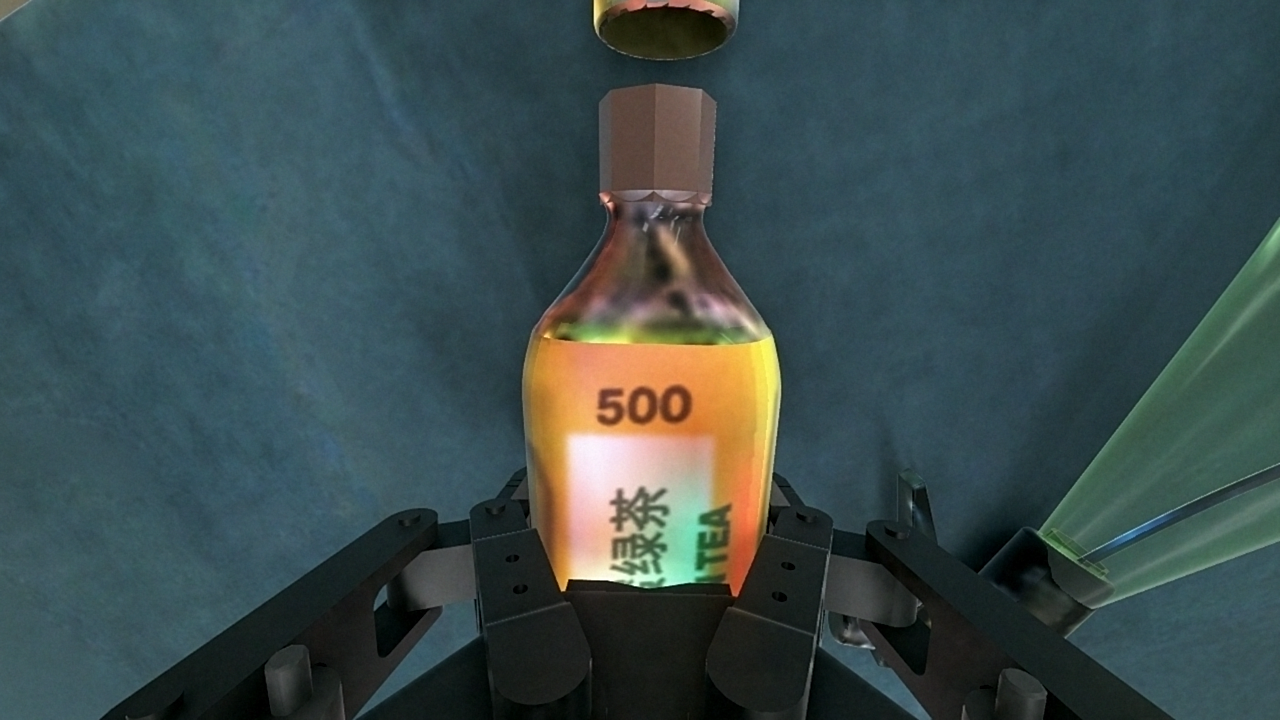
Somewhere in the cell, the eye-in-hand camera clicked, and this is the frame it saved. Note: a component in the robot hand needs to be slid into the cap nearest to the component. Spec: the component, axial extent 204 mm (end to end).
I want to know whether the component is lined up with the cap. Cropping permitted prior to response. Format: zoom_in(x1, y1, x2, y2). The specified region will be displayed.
zoom_in(300, 0, 940, 640)
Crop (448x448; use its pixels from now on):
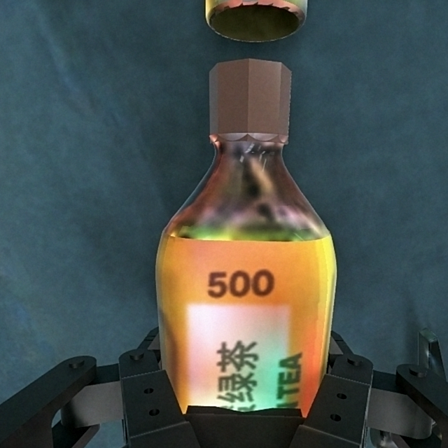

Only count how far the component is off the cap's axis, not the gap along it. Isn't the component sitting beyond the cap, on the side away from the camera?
No

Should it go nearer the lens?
No

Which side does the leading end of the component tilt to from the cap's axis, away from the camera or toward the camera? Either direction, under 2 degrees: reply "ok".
ok

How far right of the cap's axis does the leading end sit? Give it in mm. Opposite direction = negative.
-1

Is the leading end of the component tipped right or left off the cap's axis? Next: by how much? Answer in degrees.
0 degrees
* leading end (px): (250, 71)
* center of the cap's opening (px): (255, 25)
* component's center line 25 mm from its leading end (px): (248, 149)
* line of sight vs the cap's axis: 70 degrees
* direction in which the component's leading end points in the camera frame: [0.01, -0.96, -0.27]

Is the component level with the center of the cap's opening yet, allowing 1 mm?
no
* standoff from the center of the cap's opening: 15 mm
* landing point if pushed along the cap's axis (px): (251, 20)
